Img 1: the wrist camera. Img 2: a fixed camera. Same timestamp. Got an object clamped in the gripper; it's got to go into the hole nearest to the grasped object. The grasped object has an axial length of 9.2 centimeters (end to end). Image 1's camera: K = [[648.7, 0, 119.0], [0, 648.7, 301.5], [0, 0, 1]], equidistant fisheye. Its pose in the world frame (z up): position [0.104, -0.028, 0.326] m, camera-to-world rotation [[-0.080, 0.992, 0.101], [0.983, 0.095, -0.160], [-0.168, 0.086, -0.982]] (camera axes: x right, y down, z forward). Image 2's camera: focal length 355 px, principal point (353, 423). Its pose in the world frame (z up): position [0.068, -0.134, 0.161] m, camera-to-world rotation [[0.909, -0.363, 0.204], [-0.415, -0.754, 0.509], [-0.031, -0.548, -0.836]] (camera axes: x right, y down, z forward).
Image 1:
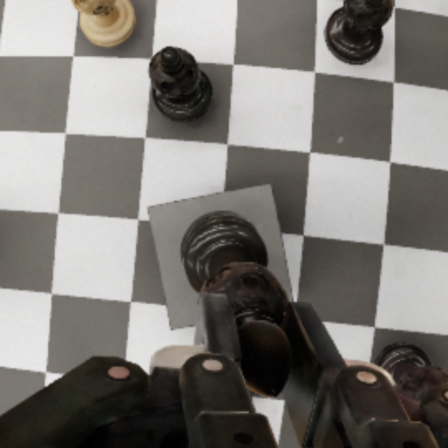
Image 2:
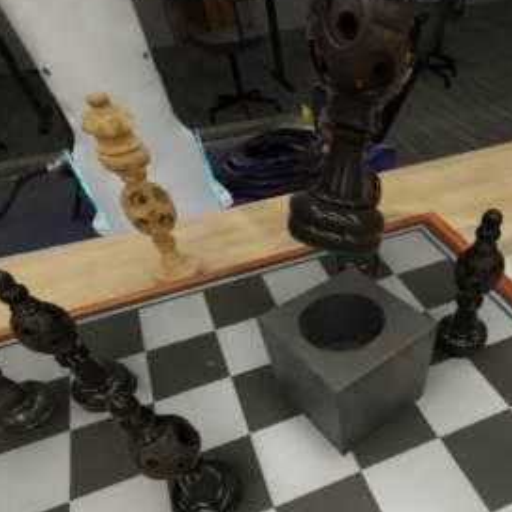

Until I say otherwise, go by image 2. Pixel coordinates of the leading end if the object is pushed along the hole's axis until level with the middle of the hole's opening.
(340, 320)

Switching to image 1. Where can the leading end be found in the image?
(222, 253)

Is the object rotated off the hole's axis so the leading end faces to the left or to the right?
Left

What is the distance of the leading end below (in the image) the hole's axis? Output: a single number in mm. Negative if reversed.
-0.5

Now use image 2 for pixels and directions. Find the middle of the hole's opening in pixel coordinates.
(341, 320)

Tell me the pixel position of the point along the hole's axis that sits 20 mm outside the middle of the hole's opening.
(338, 274)

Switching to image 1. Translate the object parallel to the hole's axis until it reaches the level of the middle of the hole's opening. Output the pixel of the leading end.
(223, 252)

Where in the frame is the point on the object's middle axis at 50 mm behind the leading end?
(243, 316)

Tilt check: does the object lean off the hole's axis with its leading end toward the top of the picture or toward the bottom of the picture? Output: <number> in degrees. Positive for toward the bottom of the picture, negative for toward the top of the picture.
-20

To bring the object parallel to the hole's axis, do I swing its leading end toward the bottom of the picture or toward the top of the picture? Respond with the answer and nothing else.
Down

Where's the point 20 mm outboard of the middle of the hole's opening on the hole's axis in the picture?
(222, 254)

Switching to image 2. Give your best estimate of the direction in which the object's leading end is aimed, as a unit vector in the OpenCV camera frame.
[-0.20, 0.75, 0.63]

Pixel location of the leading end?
(333, 241)

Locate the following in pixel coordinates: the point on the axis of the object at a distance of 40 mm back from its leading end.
(361, 67)

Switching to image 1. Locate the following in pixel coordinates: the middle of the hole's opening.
(222, 253)

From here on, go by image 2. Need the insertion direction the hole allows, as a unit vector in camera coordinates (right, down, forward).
[0.03, 0.55, 0.84]
